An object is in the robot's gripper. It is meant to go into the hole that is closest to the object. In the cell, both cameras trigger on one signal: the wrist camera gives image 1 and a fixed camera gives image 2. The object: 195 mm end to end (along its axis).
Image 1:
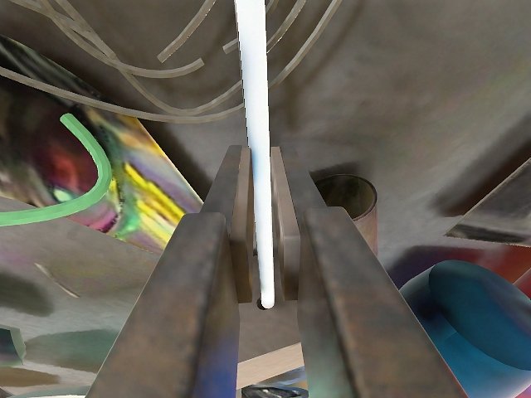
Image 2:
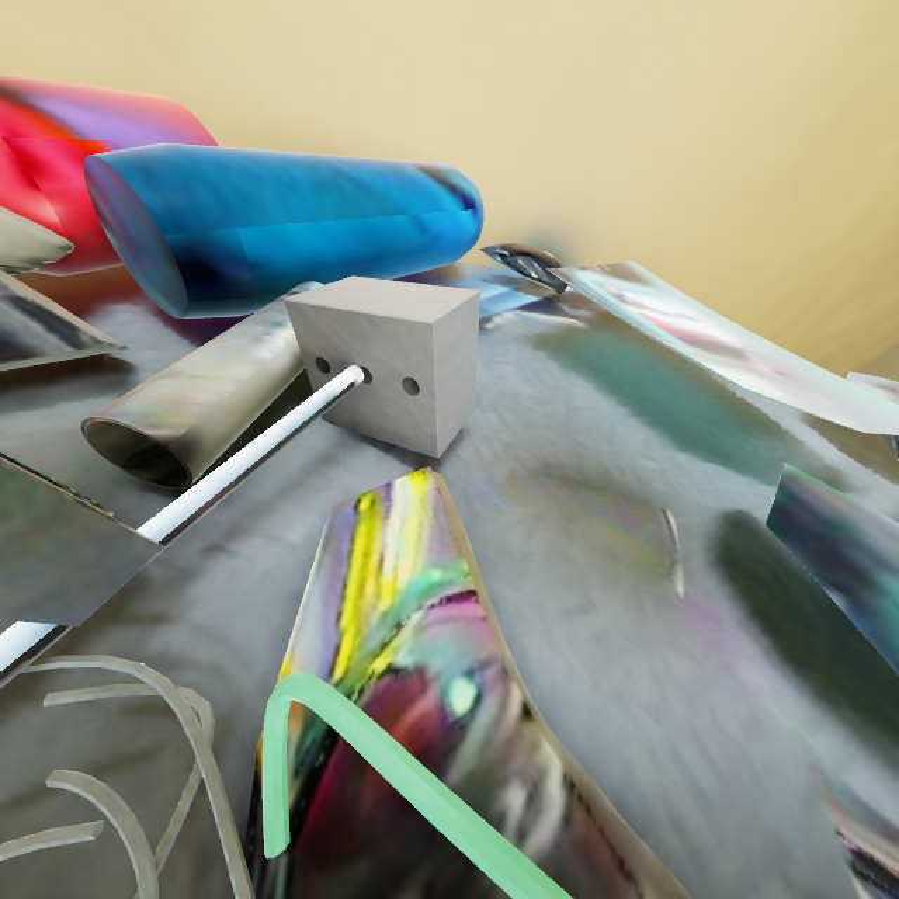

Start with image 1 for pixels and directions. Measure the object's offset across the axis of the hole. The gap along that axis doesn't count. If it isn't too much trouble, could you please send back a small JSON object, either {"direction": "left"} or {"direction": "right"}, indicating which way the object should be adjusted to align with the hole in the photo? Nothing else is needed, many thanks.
{"direction": "left"}
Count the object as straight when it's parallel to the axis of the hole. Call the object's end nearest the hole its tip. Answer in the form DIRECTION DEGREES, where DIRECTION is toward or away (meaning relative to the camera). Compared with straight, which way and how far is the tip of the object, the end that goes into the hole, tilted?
toward 4
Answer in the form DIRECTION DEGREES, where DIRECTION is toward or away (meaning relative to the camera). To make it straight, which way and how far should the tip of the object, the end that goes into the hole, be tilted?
away 4
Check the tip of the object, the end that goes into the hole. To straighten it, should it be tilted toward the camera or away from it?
Away from it
